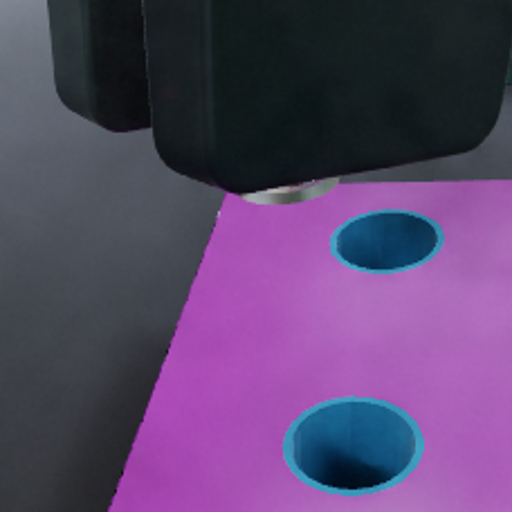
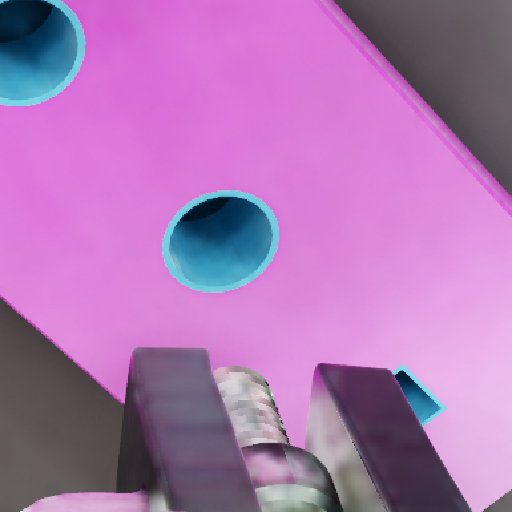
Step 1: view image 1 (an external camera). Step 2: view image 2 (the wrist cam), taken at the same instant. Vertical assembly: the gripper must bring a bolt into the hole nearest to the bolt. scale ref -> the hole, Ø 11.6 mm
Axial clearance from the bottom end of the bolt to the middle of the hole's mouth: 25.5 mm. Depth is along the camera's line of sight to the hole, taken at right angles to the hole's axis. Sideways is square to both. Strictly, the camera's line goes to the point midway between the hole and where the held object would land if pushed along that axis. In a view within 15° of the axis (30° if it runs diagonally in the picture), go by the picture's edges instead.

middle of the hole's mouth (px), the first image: [352, 443]
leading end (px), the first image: [286, 181]
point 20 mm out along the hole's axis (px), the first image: [353, 261]
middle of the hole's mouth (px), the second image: [220, 242]
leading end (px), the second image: [231, 400]
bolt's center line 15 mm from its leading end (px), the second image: [261, 493]
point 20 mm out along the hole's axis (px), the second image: [270, 347]
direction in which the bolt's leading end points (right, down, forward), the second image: [-0.04, -0.36, 0.93]
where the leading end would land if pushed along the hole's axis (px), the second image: [173, 260]
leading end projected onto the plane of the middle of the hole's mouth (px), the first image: [301, 425]
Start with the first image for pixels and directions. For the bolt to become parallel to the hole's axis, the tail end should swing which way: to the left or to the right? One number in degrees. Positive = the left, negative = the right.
0
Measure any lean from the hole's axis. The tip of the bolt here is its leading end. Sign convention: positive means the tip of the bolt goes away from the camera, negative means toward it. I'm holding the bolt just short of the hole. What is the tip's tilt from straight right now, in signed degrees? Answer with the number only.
-6
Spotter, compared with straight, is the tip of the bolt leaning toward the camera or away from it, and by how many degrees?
Toward the camera, 6°
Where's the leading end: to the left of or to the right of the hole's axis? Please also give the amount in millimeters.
left, 4.9 mm
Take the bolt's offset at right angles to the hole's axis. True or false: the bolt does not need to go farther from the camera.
True
